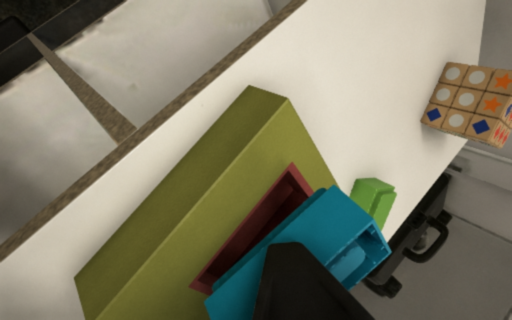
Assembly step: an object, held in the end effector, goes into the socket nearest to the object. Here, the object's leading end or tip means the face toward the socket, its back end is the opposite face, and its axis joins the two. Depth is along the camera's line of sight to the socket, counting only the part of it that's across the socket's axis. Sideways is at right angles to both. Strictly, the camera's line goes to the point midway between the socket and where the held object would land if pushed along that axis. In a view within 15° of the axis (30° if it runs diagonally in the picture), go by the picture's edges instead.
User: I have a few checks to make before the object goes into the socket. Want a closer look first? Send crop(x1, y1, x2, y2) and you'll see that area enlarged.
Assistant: crop(60, 30, 350, 320)
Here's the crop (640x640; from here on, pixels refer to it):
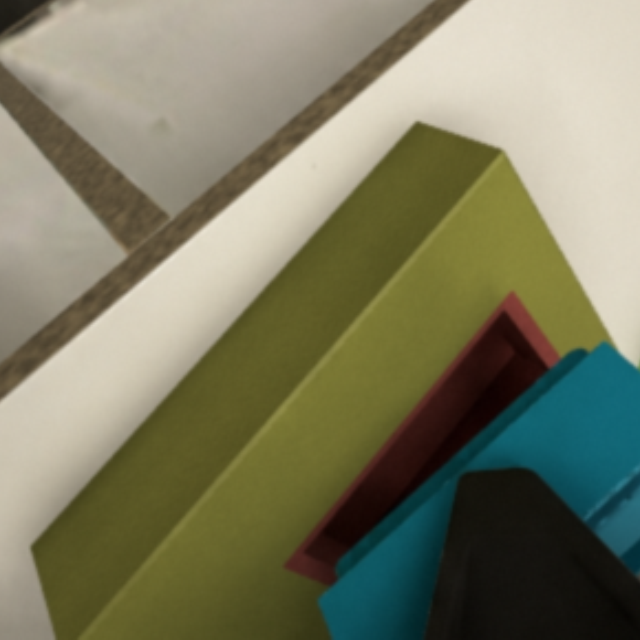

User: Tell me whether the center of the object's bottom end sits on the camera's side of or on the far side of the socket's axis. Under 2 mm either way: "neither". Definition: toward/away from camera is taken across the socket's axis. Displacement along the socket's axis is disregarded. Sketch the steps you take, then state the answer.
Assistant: Leading end at (486, 480), socket at (443, 455)
Gap along the axis ≈ 22.6 mm
Pushed straight in, it lands at (414, 418)
Its miss has a component of 46.3 px towards the camera
Scale that way ≈ 2.83 px/mm
Offset = 46.3 / 2.83 = 16.4 mm
Answer: Camera's side

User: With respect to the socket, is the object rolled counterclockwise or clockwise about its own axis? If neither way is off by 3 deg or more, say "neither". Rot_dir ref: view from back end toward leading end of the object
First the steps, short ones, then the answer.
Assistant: Across its leading end, its midline runs from (369, 586) to (603, 375)
Matched to the socket, that would run from (367, 586) to (604, 376)
So it's rolled about 1° counterclockwise
Answer: neither

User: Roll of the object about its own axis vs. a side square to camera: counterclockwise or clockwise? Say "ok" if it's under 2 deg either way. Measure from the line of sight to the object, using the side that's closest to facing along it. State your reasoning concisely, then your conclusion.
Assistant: Across its leading end, its midline runs from (369, 586) to (603, 375)
Square to the camera, that would run from (357, 579) to (609, 386)
So it's rolled about 9° counterclockwise
Answer: Counterclockwise

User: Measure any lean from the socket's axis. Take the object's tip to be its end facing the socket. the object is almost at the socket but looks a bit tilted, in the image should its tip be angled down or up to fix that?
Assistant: its tip should be angled down.

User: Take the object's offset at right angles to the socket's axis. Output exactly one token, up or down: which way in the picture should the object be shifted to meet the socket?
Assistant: down

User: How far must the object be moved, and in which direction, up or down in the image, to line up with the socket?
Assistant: 1.9 mm down

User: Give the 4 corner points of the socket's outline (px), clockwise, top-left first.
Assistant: (504, 308), (556, 377), (387, 590), (302, 553)

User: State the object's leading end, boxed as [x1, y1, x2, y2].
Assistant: [326, 340, 624, 602]
